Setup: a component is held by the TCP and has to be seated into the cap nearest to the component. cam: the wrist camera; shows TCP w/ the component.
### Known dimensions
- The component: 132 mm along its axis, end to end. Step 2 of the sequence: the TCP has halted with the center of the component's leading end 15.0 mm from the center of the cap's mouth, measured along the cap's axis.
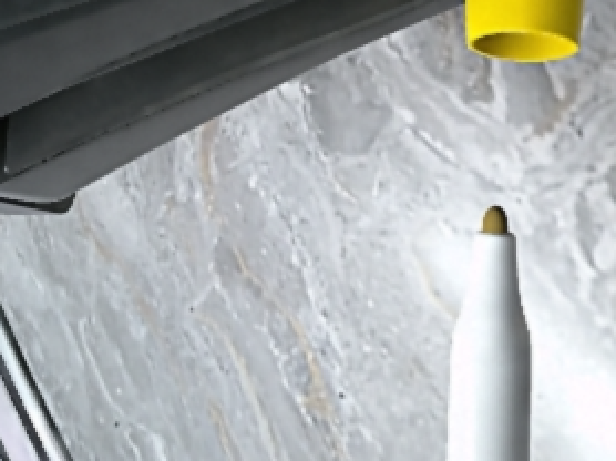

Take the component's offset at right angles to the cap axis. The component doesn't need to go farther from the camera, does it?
No, it doesn't.
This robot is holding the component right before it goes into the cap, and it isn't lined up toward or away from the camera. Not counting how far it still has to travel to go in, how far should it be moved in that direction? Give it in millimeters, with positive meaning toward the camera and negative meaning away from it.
+3.2 mm
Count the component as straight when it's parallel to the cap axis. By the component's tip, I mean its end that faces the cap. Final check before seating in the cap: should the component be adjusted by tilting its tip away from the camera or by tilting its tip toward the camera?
It should be adjusted by tilting its tip 9° away from the camera.
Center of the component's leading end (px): (496, 205)
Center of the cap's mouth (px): (523, 47)
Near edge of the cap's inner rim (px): (524, 32)
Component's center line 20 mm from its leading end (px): (489, 404)
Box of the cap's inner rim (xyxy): [473, 32, 572, 60]
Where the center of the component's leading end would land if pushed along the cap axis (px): (502, 55)
